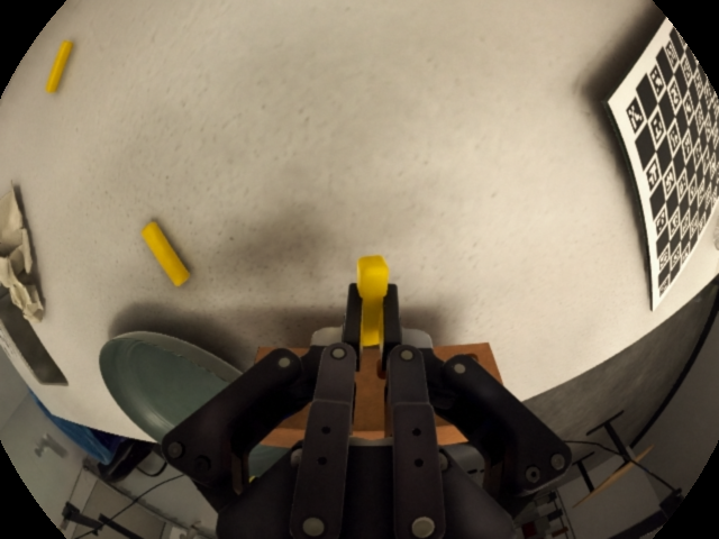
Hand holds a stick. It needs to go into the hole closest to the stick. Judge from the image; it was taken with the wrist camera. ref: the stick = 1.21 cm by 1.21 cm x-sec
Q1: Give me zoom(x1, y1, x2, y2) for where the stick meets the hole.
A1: zoom(290, 240, 450, 400)
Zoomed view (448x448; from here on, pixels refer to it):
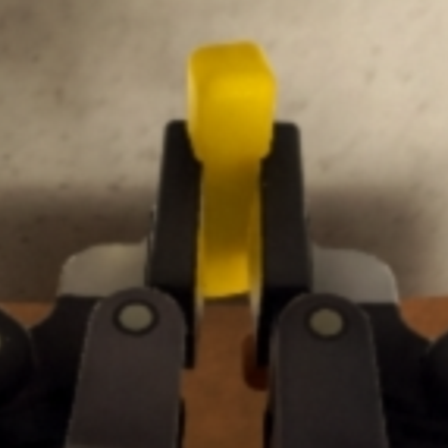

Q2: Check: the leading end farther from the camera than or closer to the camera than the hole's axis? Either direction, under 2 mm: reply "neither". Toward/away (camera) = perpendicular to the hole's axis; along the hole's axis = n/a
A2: farther

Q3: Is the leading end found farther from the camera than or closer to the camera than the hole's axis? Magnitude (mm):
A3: 5.8 mm farther

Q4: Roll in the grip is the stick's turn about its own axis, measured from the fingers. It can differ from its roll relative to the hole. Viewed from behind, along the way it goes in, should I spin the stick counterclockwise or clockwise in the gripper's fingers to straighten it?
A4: clockwise

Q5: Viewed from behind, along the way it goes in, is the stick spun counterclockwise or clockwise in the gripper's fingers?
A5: counterclockwise

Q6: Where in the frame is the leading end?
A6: [220, 276]

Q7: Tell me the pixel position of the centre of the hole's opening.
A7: [276, 360]

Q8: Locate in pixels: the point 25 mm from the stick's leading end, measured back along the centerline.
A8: [225, 189]

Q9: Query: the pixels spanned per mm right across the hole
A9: 4.7

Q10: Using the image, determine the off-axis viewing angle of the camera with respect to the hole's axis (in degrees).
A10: 31

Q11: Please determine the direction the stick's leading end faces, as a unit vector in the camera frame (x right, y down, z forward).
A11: [-0.01, 0.78, 0.63]

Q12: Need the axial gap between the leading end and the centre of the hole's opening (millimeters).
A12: 20.4

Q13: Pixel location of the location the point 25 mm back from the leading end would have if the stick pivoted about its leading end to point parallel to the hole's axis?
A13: [223, 188]

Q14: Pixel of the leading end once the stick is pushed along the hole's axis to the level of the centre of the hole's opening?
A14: [218, 332]

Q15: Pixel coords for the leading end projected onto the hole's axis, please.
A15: [284, 306]
